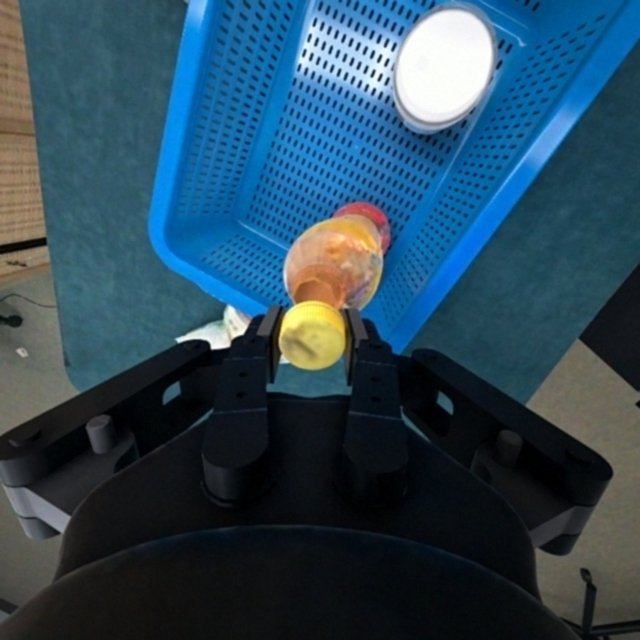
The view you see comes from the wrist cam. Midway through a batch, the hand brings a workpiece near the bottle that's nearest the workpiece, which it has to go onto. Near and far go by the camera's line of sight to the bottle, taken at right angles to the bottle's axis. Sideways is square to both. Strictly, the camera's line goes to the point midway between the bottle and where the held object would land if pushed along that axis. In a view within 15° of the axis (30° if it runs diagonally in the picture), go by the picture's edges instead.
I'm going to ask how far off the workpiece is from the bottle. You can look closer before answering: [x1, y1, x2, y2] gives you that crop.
[270, 270, 410, 410]
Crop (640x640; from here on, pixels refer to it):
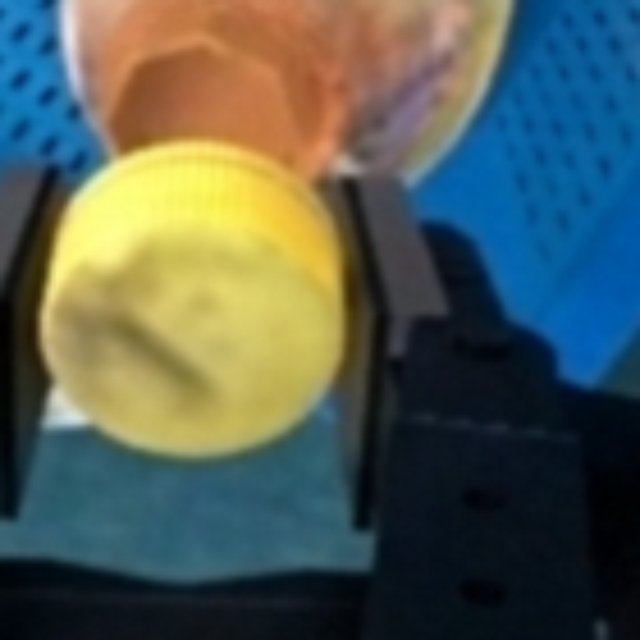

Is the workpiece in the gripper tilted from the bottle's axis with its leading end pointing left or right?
Left

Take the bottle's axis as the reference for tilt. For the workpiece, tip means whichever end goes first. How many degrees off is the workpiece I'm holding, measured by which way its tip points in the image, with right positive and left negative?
-13.7°

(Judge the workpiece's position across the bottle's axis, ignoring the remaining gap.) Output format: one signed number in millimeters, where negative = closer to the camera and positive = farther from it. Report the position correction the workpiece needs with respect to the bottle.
-3.4
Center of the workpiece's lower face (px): x=197, y=268
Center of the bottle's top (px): x=197, y=134
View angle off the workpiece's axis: 33.2 degrees
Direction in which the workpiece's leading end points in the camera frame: [0.00, -0.52, 0.85]
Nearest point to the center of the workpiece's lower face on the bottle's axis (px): x=149, y=207
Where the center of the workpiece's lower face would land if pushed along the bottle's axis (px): x=239, y=189
